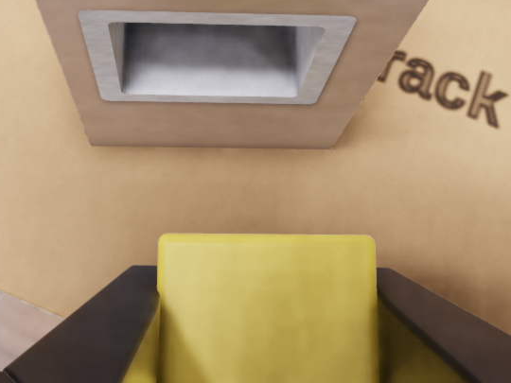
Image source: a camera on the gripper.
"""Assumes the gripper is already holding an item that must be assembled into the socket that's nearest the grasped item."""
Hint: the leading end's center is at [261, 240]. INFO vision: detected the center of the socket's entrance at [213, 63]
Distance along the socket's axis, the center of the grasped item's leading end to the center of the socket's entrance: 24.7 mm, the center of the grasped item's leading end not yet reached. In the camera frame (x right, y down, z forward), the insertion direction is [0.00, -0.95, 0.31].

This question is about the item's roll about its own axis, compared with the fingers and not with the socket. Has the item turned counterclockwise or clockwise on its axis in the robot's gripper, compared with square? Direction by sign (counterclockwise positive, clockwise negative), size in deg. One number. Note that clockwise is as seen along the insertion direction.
2

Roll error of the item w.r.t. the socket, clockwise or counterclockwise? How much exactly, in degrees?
2 deg counterclockwise

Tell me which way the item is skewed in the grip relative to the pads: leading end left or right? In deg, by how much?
0 deg

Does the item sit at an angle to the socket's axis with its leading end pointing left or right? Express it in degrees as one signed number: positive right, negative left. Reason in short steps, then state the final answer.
Leading end at [261, 240]
10 mm back along its center line: [261, 319]
If it were straight, that would be at [262, 319]
The difference has a component of 0.8 px left
At about 7.84 px/mm, that's 0.8 / 7.84 = 0.1 mm
Its back end leans asin(0.1 / 10) = 1° that way, so its leading end points right
=> 1

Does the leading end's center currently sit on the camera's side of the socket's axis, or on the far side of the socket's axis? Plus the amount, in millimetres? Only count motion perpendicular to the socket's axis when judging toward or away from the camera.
0.2 mm to the far side

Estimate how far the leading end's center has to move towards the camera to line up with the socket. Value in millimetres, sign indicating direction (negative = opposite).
0.2

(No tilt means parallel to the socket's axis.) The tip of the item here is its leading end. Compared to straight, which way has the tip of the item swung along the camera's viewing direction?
Toward the camera

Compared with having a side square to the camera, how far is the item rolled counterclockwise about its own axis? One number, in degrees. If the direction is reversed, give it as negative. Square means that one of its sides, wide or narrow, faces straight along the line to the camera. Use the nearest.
-3

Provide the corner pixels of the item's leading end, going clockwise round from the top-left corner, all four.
[157, 232], [376, 234], [342, 247], [168, 245]

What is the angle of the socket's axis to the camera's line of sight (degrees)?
69

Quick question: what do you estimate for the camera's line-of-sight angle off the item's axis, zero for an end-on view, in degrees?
86

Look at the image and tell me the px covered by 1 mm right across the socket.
7.1

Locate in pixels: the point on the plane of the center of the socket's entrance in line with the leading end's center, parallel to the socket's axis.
[258, 64]
